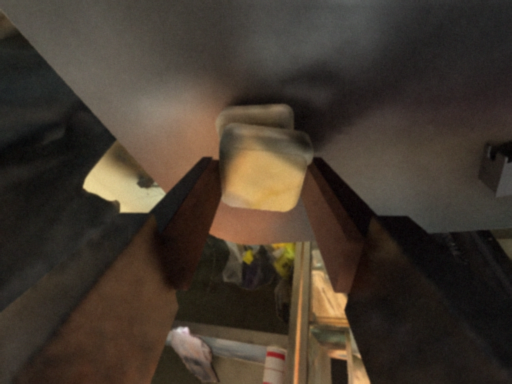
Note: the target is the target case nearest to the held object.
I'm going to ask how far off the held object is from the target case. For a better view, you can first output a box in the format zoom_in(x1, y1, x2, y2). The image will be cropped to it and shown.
zoom_in(180, 60, 370, 250)
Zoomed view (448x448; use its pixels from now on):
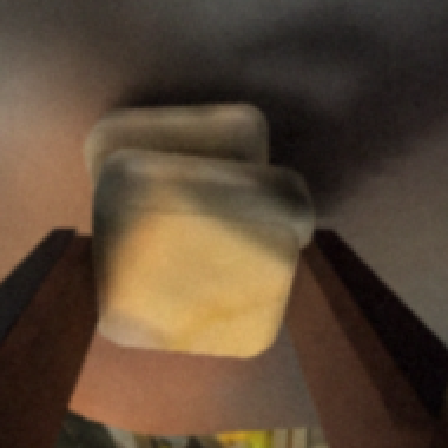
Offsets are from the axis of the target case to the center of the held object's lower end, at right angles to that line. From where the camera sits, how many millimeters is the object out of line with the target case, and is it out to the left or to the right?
4.9 mm, to the right
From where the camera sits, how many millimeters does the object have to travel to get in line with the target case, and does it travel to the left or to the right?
4.9 mm, to the left
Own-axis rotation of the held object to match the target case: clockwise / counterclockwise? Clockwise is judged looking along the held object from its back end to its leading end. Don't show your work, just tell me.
counterclockwise
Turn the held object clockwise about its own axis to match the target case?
no
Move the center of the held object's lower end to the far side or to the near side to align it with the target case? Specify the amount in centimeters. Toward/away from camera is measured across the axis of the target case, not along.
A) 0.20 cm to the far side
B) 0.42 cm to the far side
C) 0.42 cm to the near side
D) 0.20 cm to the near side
A
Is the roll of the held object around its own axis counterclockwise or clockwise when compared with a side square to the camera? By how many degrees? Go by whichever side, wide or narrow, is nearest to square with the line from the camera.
clockwise, 7°
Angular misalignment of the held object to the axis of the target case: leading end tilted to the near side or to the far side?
far side
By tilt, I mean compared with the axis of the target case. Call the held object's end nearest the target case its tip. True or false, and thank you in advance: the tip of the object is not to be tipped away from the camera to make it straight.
True
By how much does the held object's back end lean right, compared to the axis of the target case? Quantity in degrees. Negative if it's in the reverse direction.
+9
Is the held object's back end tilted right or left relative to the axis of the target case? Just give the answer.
right
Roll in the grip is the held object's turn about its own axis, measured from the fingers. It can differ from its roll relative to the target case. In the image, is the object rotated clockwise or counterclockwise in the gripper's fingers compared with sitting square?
clockwise
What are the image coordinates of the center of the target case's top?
(174, 220)
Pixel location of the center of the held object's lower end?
(194, 243)
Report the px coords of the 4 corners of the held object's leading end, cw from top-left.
(100, 142), (313, 167), (265, 320), (99, 303)
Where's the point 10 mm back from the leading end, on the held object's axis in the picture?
(194, 278)
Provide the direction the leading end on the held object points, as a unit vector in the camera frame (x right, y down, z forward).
[0.02, -0.68, 0.73]
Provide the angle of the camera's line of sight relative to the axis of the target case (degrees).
35°
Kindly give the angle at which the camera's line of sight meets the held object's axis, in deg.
35°
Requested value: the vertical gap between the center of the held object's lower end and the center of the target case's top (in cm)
0.74 cm
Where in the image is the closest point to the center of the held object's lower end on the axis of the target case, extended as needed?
(165, 243)
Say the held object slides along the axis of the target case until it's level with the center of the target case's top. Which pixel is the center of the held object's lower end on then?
(201, 220)
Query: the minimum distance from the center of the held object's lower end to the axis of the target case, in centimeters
0.53 cm
